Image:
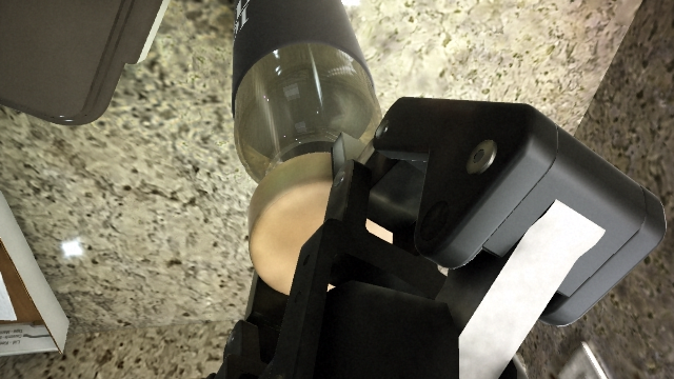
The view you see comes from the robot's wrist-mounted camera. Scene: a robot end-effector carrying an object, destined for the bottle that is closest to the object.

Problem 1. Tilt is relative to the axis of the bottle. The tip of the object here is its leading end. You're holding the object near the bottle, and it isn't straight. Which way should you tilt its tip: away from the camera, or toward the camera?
toward
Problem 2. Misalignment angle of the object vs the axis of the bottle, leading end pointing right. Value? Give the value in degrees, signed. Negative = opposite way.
-3.7
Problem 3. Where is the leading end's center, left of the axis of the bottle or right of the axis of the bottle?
left
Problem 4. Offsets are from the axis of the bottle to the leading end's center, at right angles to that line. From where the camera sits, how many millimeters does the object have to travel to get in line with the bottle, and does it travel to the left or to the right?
2.5 mm, to the right
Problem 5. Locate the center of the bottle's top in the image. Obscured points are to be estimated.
[316, 178]
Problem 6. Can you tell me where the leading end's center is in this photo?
[316, 211]
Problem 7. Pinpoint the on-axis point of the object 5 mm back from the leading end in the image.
[318, 219]
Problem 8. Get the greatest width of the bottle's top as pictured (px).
103
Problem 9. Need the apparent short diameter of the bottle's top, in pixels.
77
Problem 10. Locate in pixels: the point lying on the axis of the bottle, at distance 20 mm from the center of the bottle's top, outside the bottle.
[323, 214]
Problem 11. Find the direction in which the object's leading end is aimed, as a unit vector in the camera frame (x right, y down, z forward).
[-0.19, -0.50, 0.84]
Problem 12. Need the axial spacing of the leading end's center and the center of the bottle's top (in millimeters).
19.2
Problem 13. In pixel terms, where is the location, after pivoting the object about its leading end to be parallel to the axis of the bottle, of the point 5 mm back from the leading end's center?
[317, 221]
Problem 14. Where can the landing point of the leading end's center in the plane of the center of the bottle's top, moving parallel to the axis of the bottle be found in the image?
[310, 177]
